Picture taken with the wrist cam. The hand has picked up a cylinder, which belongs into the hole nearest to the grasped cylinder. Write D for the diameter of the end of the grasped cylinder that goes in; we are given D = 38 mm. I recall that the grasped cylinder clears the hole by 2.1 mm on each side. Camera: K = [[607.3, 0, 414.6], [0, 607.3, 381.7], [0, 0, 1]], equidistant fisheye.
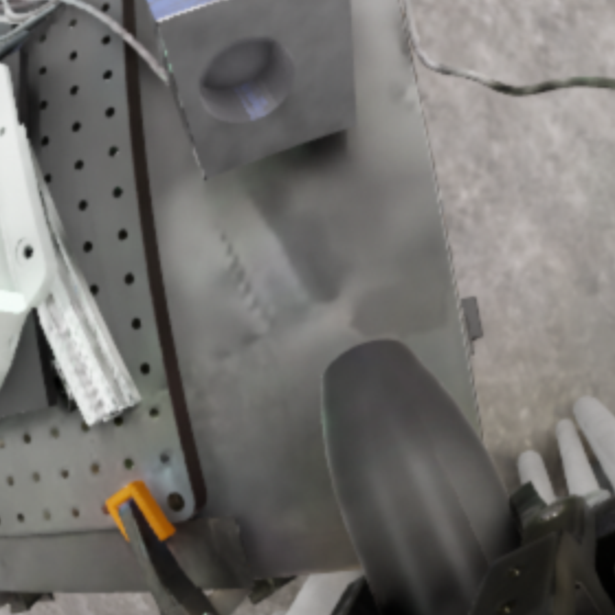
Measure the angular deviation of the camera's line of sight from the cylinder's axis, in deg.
63
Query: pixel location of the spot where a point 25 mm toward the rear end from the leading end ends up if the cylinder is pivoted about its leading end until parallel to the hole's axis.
(407, 442)
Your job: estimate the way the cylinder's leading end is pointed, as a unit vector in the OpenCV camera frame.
[-0.38, -0.83, 0.41]
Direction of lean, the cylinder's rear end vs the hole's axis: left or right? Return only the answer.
Left
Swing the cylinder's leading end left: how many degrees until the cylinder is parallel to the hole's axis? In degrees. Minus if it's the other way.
5
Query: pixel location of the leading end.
(364, 363)
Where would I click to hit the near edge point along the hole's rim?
(228, 44)
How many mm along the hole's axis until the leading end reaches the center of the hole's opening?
146 mm
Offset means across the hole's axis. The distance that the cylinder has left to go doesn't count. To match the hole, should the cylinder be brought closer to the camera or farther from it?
Farther
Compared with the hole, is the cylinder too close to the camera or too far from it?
Too close
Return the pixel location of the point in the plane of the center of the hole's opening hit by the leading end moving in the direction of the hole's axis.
(214, 84)
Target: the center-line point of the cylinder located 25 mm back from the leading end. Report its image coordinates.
(399, 446)
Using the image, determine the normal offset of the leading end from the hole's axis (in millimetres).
15
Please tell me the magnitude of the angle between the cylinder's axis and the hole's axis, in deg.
5
